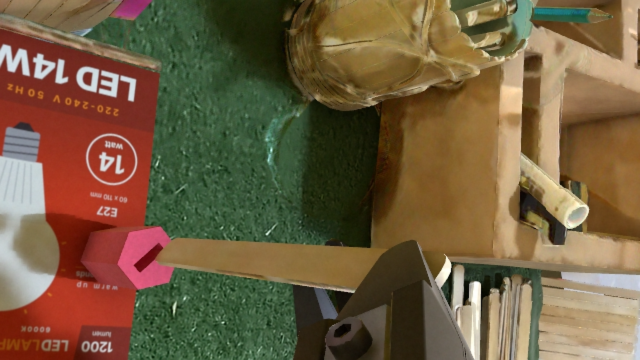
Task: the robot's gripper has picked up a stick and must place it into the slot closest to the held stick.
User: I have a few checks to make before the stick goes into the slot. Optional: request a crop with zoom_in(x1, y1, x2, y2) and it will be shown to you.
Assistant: zoom_in(110, 180, 240, 310)
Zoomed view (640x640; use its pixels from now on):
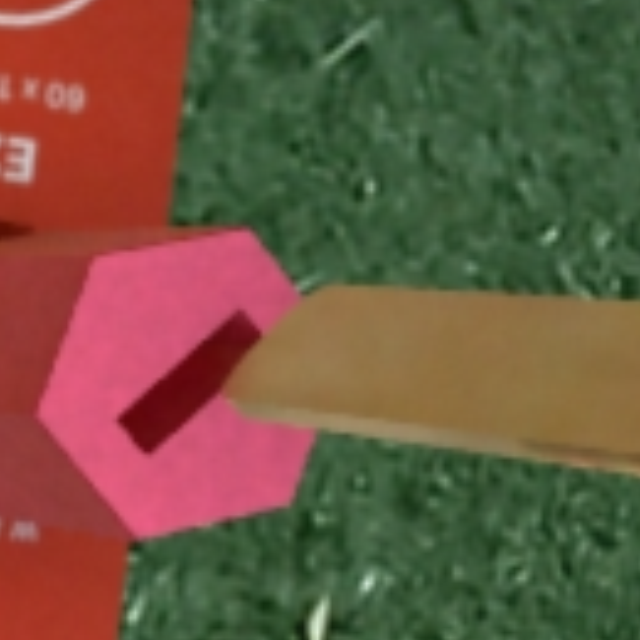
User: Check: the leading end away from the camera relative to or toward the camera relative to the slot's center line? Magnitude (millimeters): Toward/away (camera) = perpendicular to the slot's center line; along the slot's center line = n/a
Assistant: 1.8 mm toward
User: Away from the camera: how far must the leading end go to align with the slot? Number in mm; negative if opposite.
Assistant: 1.8
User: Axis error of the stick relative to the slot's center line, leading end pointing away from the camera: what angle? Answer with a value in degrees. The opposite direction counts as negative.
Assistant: 0.9
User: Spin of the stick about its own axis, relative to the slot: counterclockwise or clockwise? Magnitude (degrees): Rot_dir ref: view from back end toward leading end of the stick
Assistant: 5.6° counterclockwise
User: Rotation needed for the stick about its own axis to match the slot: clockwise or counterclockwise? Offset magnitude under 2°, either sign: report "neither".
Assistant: Clockwise
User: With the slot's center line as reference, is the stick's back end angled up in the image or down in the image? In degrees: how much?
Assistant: 1.1° down
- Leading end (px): [270, 350]
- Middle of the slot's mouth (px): [194, 381]
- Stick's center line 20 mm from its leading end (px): [400, 362]
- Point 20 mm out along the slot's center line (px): [314, 390]
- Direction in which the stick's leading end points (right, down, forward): [-0.57, 0.05, 0.82]
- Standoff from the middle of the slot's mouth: 16.6 mm
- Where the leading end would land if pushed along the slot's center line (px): [172, 345]
